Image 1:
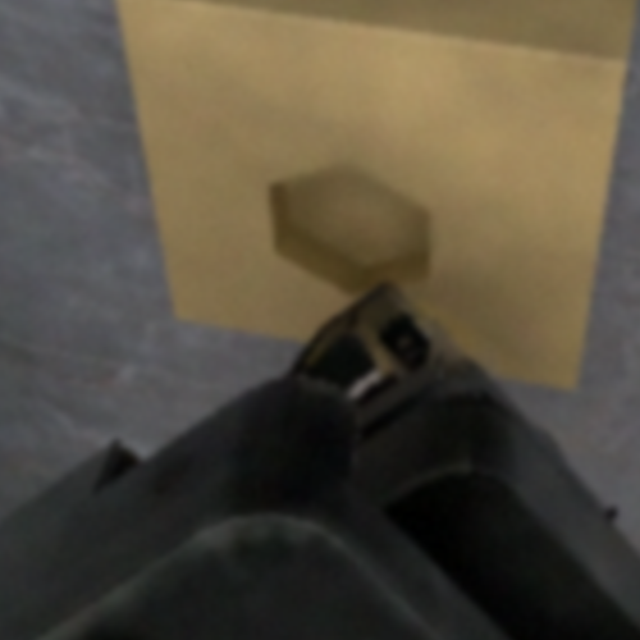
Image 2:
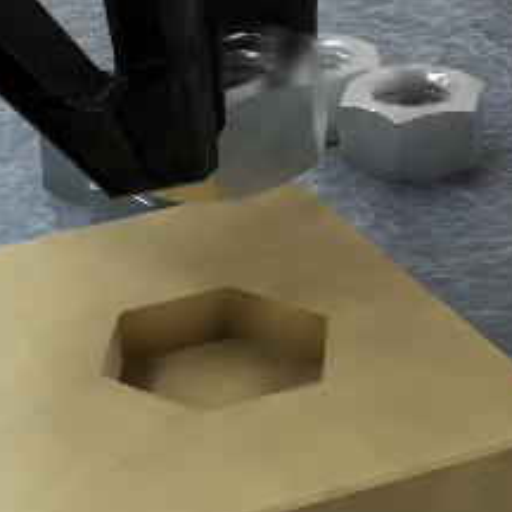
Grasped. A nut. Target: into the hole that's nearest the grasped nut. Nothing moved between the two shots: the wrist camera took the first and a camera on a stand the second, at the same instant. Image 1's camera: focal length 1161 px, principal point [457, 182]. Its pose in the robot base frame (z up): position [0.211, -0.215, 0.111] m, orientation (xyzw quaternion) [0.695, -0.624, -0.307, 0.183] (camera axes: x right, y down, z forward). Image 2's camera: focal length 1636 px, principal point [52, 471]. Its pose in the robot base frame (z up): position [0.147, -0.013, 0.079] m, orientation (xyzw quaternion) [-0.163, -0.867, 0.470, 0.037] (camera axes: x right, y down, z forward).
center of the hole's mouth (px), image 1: [350, 232]
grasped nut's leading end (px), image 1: [420, 362]
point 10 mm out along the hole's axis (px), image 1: [333, 275]
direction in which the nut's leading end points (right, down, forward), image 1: [0.18, -0.53, 0.83]
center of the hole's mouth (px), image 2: [215, 345]
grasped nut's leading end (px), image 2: [231, 159]
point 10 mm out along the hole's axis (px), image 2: [213, 272]
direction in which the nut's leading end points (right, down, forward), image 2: [0.22, 0.79, 0.57]
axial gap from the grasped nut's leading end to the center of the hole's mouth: 16.3 mm
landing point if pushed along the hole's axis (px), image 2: [234, 275]
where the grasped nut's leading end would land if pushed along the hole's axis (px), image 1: [442, 288]

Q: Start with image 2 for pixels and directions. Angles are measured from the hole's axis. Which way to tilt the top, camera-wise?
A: Away from the camera.

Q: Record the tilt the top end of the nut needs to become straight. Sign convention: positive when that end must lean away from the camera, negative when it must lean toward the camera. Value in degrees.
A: 2°

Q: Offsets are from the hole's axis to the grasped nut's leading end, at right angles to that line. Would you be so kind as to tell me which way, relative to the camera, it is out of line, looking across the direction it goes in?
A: Away from the camera

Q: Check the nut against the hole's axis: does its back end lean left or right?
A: left

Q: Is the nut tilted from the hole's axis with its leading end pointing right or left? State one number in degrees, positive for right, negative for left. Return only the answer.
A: 8
